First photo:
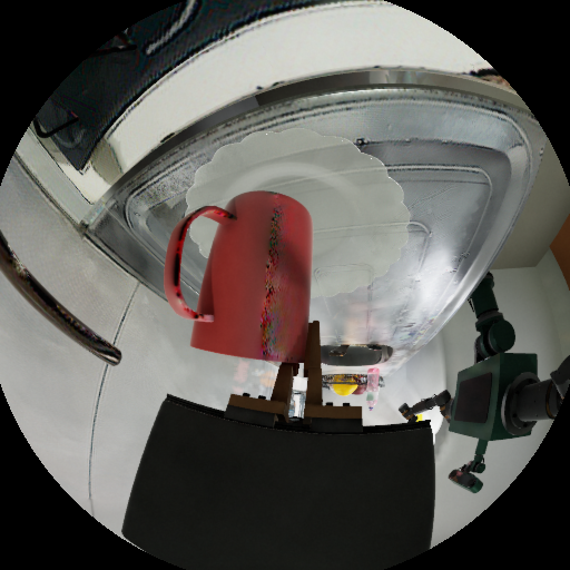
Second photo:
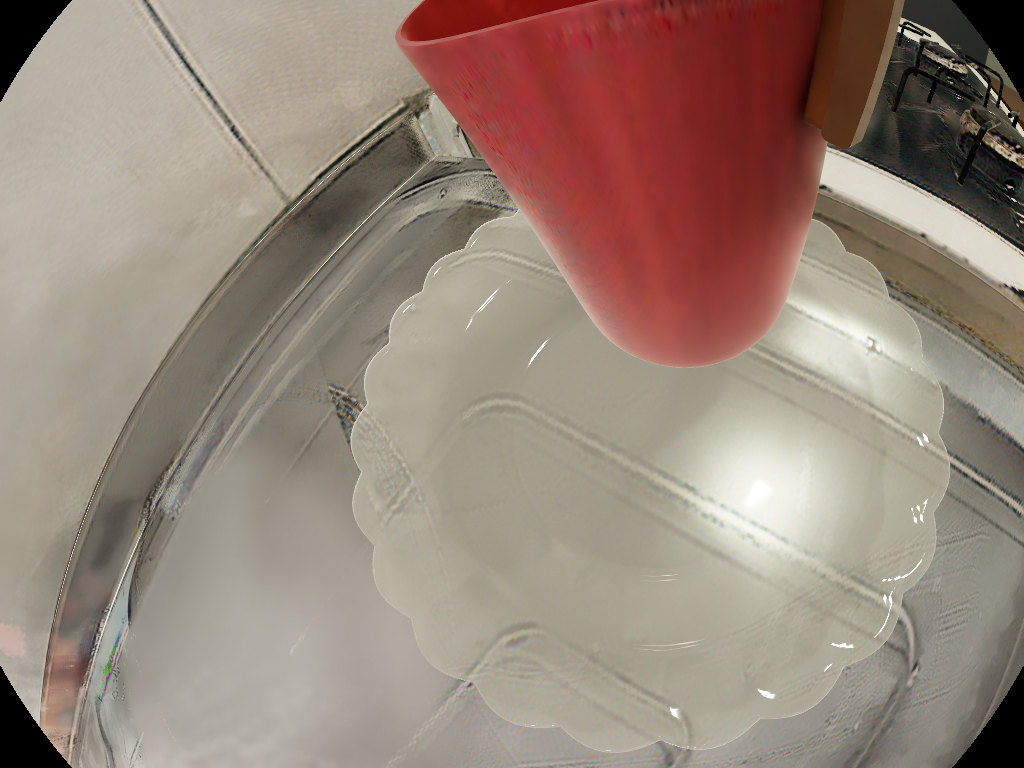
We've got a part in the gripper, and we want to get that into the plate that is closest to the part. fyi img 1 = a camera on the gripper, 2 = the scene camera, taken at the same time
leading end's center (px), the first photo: (267, 220)
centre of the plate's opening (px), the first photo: (293, 243)
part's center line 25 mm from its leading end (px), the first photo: (262, 246)
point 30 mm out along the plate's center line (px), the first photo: (290, 268)
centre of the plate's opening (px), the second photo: (658, 381)
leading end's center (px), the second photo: (682, 269)
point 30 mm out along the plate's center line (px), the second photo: (662, 325)
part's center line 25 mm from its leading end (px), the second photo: (675, 223)
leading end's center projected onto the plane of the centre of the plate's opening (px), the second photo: (681, 283)
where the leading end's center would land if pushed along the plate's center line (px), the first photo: (269, 214)
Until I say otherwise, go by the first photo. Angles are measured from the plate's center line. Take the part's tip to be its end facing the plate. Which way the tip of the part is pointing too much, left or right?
It points too much to the left.
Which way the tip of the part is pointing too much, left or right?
It points too much to the left.
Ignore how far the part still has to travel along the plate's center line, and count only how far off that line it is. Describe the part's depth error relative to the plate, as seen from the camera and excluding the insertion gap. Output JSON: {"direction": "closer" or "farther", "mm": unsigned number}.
{"direction": "closer", "mm": 31.0}
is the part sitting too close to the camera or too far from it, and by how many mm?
too close to the camera, 31.0 mm
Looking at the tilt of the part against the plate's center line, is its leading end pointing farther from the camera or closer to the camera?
closer
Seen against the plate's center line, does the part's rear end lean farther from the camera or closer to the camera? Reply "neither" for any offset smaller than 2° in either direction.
farther
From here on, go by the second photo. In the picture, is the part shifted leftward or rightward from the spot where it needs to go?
It's shifted rightward.
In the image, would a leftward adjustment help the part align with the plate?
Yes
